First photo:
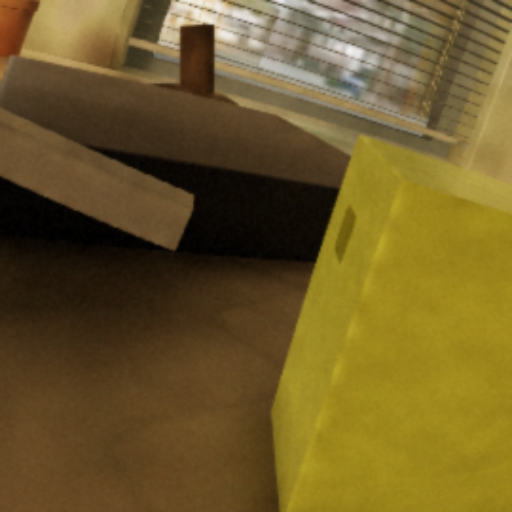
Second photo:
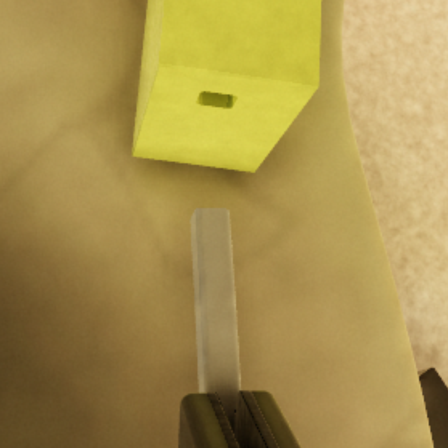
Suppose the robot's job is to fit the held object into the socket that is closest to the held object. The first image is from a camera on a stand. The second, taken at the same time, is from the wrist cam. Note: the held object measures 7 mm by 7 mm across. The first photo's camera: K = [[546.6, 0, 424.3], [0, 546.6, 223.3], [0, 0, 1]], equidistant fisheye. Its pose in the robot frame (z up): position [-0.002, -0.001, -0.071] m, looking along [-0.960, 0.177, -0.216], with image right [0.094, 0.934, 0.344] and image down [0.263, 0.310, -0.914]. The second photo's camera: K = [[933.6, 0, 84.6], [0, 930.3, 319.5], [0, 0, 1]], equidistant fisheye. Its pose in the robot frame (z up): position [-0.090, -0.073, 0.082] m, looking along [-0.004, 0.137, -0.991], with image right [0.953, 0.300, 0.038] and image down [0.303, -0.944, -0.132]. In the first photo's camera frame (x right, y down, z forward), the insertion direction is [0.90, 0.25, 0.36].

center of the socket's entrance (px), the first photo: [344, 233]
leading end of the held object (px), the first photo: [184, 222]
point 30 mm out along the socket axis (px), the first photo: [146, 179]
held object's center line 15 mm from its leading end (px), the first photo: [88, 181]
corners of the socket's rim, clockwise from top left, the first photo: [349, 201], [356, 217], [340, 266], [333, 247]
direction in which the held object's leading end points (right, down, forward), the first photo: [0.79, 0.37, 0.49]
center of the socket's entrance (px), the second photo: [216, 100]
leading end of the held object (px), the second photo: [209, 215]
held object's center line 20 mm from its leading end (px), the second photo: [215, 309]
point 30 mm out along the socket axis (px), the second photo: [204, 243]
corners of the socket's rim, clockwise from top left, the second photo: [200, 90], [239, 96], [231, 109], [195, 104]
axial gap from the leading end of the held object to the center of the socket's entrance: 23 mm
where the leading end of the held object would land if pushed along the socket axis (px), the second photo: [218, 108]
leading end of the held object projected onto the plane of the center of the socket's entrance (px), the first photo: [336, 262]
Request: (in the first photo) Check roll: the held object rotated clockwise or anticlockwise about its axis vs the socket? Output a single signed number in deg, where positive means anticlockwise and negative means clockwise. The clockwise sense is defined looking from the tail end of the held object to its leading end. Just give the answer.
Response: -2
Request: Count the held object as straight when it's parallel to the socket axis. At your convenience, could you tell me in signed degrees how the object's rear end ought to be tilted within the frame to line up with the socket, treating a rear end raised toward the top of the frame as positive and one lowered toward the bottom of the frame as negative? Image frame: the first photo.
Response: -7°
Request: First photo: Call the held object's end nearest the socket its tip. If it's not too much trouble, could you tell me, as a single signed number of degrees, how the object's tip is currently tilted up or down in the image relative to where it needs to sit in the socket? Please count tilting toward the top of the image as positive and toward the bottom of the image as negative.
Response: -7°
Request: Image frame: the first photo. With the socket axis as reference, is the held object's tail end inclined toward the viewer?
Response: yes
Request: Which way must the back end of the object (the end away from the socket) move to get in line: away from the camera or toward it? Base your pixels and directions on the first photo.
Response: Away from the camera
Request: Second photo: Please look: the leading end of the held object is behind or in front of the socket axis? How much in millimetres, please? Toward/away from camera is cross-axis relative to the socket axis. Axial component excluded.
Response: 4 mm behind
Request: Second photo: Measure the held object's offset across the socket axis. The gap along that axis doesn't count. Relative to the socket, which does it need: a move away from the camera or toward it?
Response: toward
